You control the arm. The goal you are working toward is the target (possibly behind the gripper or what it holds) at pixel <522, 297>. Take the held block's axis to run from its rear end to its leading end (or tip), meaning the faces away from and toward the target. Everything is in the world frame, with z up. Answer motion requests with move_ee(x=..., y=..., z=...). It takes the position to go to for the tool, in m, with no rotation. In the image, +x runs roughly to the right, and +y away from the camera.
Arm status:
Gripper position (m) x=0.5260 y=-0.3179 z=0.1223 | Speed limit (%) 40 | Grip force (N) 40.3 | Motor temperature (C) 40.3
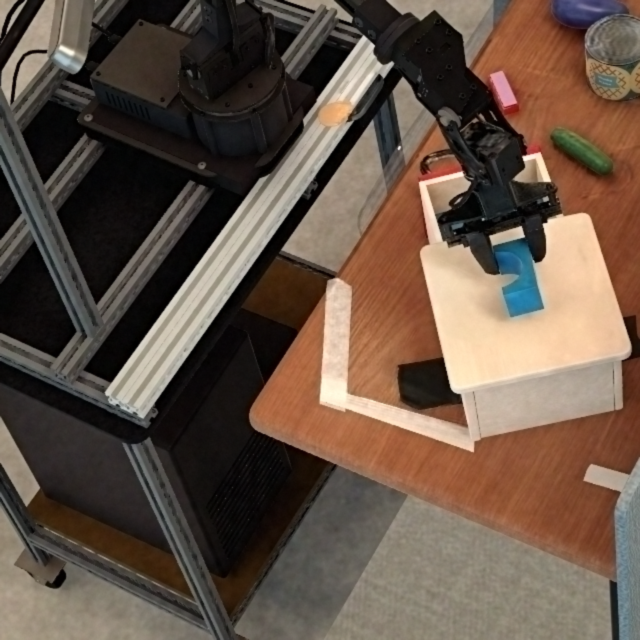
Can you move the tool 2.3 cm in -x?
move_ee(x=0.5030, y=-0.3179, z=0.1223)
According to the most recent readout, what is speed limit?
40%
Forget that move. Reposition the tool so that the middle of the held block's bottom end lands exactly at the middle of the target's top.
move_ee(x=0.5262, y=-0.3167, z=0.1072)
